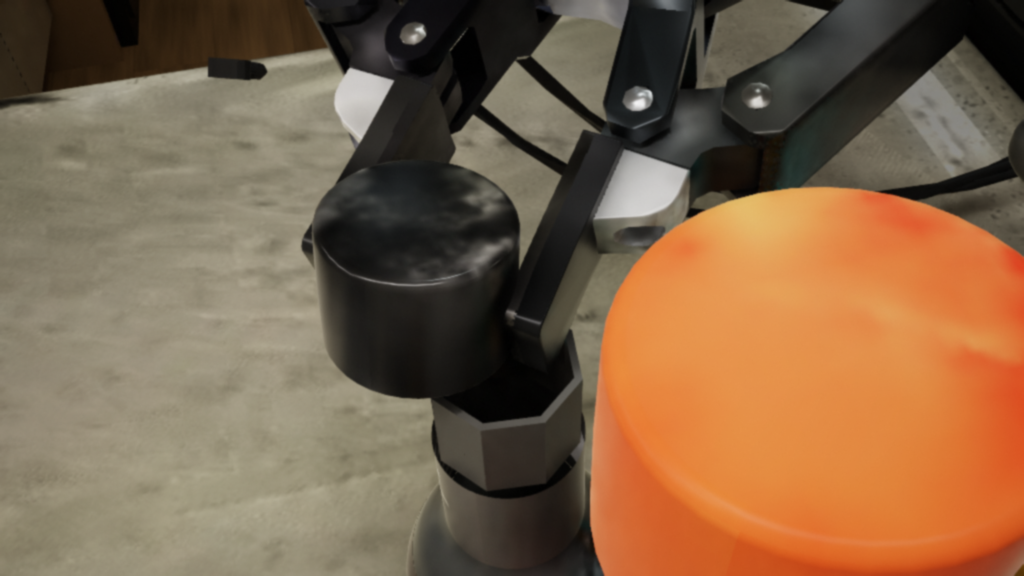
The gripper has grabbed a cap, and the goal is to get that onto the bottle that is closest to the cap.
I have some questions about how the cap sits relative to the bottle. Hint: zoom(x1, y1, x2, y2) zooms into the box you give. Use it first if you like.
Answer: zoom(170, 30, 700, 560)
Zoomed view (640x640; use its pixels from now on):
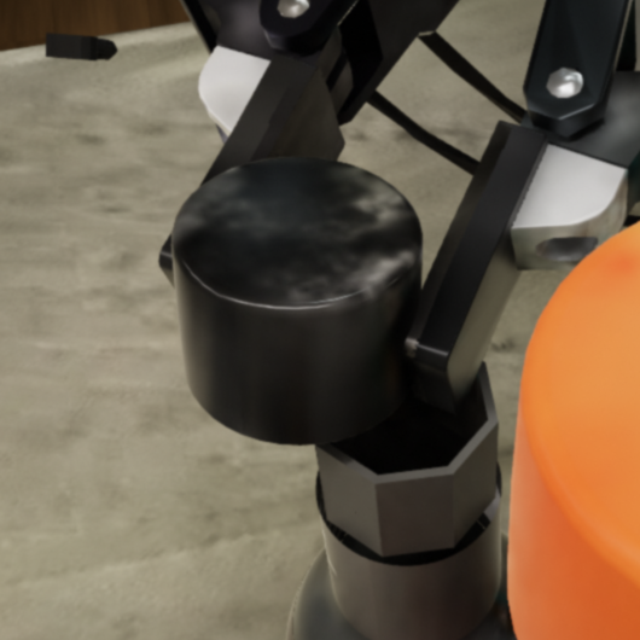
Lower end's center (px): (301, 359)
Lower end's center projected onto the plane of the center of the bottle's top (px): (306, 392)
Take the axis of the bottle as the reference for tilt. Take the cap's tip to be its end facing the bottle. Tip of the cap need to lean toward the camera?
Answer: No
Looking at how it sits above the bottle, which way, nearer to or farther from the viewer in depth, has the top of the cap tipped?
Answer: Away from the viewer
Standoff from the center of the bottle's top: 0.0078 m
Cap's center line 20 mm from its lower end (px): (300, 250)
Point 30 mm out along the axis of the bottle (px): (393, 263)
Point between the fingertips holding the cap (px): (307, 343)
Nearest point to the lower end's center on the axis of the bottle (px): (399, 369)
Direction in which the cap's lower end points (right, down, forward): [-0.05, 0.74, 0.67]
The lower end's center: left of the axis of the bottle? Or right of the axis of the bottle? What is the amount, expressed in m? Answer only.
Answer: Left, 0.0137 m
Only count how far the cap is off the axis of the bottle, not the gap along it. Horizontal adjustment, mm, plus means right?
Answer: 13.7 mm
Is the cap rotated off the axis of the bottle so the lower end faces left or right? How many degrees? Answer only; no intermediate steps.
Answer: Left, 6°
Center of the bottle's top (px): (401, 402)
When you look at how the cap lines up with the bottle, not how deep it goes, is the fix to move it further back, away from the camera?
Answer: No
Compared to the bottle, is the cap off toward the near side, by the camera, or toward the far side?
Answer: Toward the far side, 3.9 mm.
